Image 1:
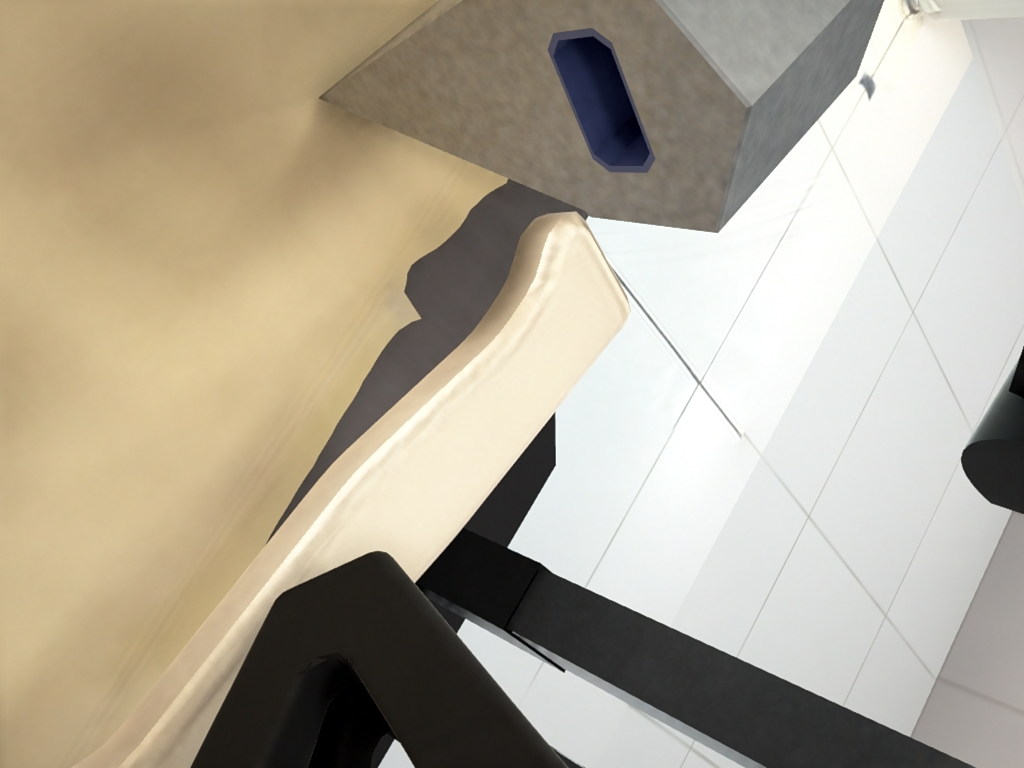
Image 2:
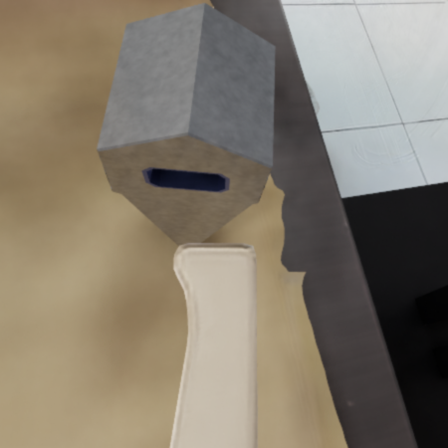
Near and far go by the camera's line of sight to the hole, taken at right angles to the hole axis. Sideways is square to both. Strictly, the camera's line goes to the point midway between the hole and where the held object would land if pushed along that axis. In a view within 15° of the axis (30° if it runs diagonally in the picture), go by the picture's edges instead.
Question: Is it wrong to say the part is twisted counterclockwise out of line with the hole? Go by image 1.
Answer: No

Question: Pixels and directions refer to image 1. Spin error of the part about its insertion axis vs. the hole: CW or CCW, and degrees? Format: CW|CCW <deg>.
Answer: CCW 5

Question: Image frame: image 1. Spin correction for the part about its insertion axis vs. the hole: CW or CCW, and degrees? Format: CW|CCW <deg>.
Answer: CW 5

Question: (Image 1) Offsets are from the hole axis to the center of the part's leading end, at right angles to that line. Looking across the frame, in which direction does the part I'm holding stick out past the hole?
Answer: To the right.

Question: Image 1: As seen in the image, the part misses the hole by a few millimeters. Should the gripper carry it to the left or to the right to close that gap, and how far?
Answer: To the left, 15.6 mm

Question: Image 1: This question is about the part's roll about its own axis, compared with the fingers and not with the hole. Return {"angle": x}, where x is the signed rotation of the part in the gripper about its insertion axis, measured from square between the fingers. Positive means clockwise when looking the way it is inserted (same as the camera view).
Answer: {"angle": -7}

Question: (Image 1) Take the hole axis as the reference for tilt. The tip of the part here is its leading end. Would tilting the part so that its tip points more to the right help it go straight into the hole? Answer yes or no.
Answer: yes

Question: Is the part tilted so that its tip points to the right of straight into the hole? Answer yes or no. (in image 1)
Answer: no
